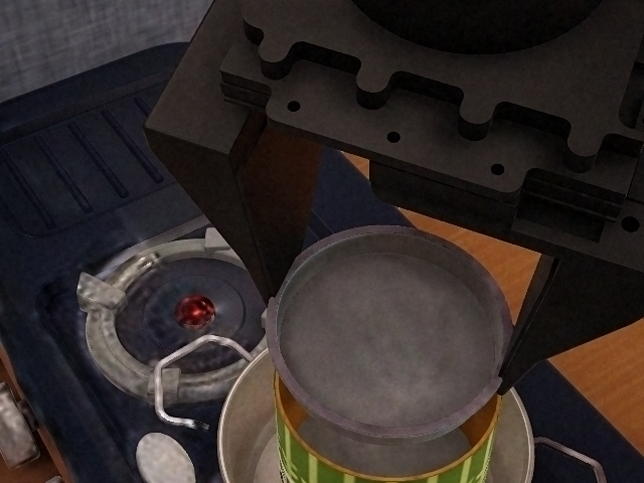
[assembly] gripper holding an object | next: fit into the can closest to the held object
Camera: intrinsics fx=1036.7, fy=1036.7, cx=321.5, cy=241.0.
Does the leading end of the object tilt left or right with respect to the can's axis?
Left

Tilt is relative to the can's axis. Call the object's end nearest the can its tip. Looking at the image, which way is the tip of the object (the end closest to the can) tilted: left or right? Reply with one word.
left

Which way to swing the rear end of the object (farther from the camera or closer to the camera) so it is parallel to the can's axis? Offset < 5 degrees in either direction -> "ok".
Farther

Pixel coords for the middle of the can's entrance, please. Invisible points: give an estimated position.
(387, 380)

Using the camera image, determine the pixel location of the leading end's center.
(386, 345)

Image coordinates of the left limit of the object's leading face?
(277, 332)

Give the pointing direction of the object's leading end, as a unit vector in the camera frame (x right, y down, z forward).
[-0.02, 0.59, 0.80]

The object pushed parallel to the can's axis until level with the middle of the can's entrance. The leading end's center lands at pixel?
(383, 379)
